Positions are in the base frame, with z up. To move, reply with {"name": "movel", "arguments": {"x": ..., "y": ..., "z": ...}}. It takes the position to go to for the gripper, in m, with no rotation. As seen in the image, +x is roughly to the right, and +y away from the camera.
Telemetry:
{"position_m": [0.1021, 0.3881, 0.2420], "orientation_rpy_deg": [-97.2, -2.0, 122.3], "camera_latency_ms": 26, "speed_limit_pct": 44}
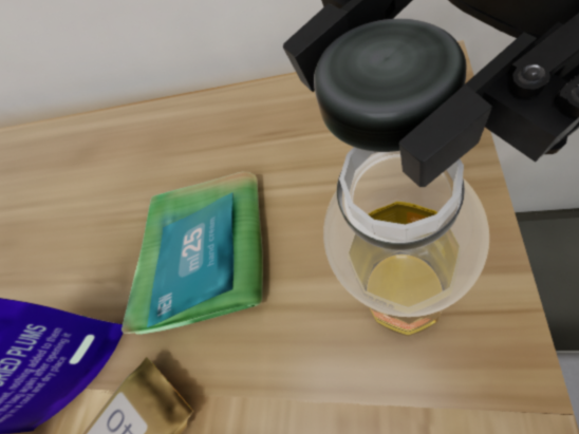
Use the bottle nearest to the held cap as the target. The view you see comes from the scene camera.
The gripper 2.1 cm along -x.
{"name": "movel", "arguments": {"x": 0.0811, "y": 0.3881, "z": 0.2420}}

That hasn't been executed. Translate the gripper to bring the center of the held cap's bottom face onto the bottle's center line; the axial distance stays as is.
{"name": "movel", "arguments": {"x": 0.1016, "y": 0.3665, "z": 0.2420}}
